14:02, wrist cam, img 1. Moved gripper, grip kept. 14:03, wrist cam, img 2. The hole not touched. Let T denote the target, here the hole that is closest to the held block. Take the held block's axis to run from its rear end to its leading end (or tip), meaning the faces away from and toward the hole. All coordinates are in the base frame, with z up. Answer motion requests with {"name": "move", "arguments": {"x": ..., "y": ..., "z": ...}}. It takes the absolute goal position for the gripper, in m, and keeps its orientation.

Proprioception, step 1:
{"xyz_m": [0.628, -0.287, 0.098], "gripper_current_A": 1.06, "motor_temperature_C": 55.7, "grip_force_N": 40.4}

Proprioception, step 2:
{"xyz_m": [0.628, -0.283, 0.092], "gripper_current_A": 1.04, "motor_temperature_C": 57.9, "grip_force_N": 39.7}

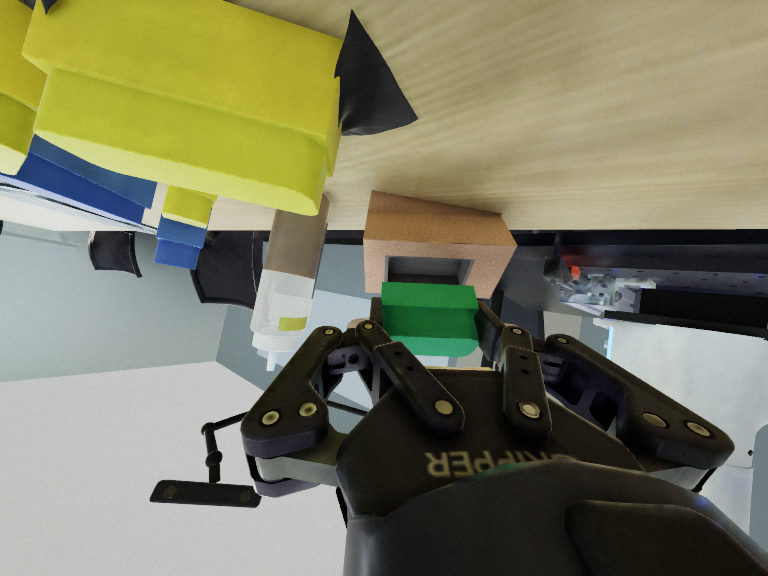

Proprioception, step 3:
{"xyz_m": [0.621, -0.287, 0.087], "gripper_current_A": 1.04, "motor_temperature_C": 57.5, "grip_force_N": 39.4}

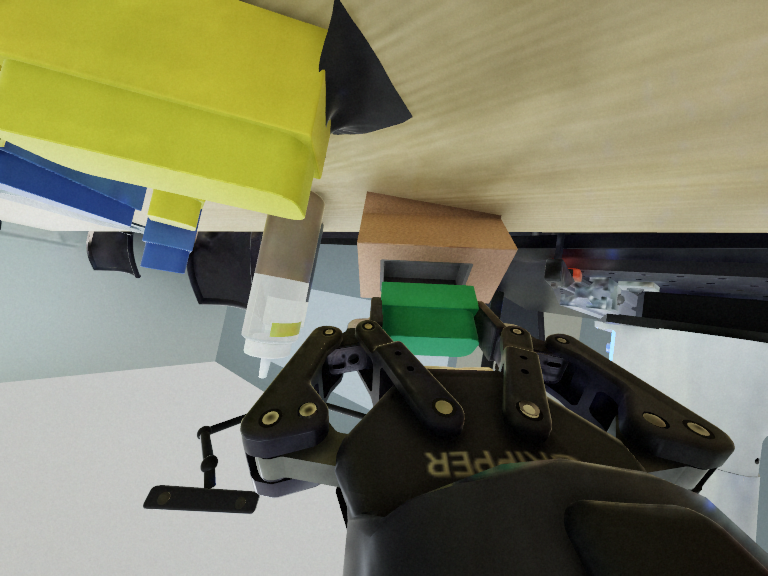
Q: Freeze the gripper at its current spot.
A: {"name": "move", "arguments": {"x": 0.621, "y": -0.287, "z": 0.087}}
